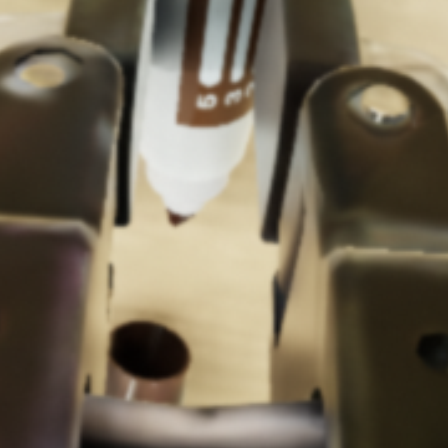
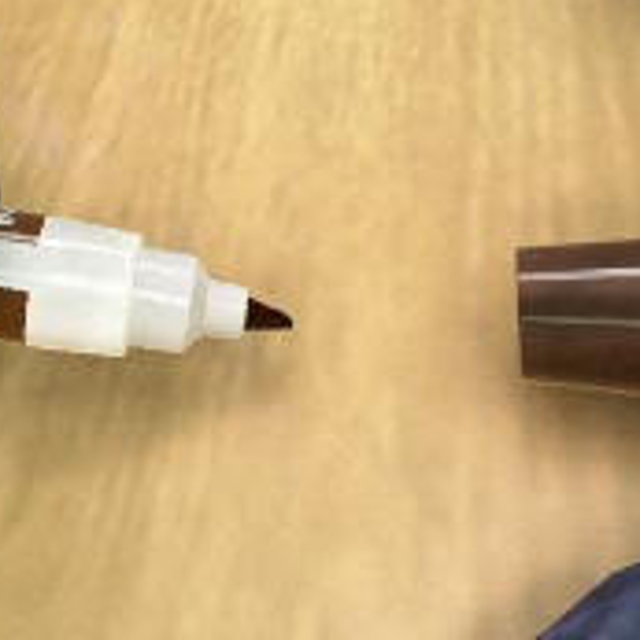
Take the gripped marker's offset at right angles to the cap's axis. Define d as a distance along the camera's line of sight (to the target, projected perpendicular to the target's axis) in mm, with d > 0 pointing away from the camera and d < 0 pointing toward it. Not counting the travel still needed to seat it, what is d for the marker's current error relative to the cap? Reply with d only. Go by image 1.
3.0
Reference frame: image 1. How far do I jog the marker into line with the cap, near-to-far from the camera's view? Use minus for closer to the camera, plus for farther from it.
-3.0 mm
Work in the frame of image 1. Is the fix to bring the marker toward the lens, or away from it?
Toward the lens, 3.0 mm.
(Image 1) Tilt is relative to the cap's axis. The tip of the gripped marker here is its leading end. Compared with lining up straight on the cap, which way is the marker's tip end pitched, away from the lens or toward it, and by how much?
Away from the lens, 18.5°
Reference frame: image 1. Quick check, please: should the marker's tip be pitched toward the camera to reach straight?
Yes
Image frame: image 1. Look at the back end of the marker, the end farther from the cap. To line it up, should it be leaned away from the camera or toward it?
Away
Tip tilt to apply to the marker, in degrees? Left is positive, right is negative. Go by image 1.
+4.8°
